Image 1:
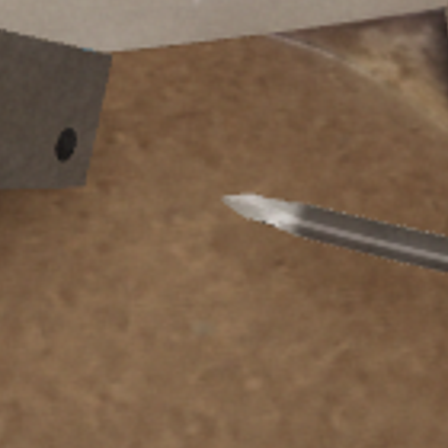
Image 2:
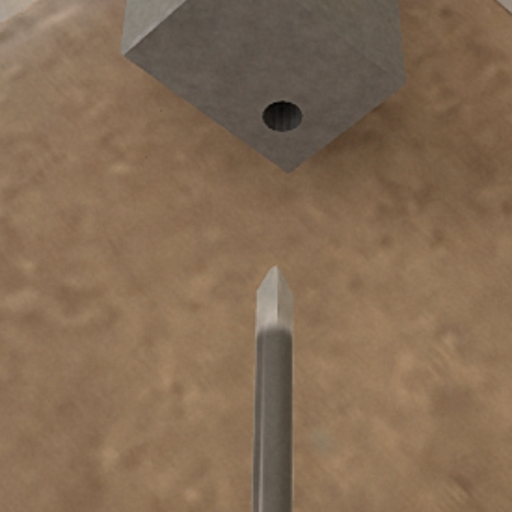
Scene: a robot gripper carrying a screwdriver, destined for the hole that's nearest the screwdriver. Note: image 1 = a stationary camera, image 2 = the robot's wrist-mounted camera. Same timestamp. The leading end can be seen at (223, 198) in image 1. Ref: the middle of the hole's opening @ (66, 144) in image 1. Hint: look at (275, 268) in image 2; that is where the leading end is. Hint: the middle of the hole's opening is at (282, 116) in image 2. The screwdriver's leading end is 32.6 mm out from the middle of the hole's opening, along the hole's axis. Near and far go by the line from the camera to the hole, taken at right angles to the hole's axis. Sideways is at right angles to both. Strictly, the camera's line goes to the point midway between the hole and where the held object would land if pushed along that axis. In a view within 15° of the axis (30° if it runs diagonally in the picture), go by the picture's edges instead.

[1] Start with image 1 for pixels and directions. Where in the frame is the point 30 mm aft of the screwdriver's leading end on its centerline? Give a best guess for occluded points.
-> (397, 243)

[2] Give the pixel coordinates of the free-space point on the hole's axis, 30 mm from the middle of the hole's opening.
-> (211, 184)

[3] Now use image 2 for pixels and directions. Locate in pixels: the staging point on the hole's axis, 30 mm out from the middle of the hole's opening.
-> (282, 247)

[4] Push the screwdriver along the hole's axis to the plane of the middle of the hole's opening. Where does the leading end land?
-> (276, 124)

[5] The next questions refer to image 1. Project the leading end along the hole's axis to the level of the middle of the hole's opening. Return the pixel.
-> (65, 155)

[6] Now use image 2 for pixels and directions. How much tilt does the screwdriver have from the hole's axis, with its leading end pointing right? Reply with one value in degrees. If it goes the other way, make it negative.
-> 0

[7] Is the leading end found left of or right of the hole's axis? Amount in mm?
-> Left, 1.0 mm

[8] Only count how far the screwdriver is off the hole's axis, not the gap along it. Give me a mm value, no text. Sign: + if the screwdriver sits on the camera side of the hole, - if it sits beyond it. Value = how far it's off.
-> -1.7

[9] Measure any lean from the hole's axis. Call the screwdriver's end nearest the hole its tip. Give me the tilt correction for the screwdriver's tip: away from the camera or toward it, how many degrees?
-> Away from the camera, 2°
